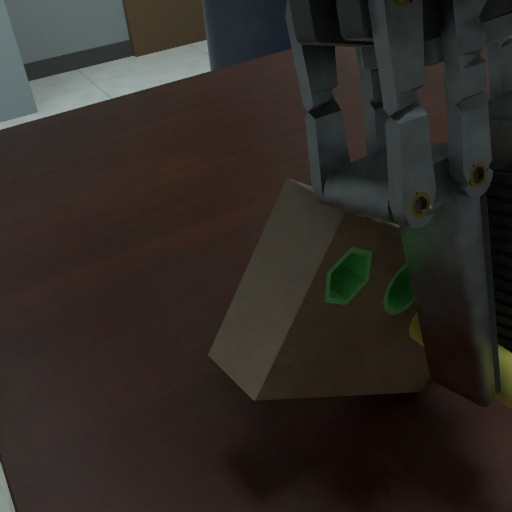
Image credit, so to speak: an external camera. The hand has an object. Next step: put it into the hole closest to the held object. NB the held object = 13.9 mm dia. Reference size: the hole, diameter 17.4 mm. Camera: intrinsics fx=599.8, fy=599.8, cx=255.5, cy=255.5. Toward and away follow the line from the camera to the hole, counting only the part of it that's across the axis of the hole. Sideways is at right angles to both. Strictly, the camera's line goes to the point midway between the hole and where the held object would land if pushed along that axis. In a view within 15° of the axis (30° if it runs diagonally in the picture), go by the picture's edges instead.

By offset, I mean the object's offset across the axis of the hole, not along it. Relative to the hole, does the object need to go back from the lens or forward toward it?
Forward toward the lens, 6.9 mm.
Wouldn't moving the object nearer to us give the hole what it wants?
Yes
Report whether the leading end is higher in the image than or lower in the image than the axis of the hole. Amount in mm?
lower, 6.3 mm
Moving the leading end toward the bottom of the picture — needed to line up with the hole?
no
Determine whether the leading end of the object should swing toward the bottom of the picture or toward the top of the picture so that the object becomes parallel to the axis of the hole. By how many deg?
down, 1°
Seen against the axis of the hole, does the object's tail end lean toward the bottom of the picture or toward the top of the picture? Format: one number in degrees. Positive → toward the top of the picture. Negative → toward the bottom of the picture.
-1
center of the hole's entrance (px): [405, 287]
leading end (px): [419, 318]
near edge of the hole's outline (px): [394, 280]
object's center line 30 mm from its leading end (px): [494, 368]
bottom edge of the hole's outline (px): [391, 309]
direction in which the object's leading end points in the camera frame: [-0.58, -0.45, 0.68]
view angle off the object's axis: 63°
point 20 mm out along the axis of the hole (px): [454, 317]
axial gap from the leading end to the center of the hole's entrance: 6.9 mm
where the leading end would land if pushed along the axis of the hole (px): [403, 308]
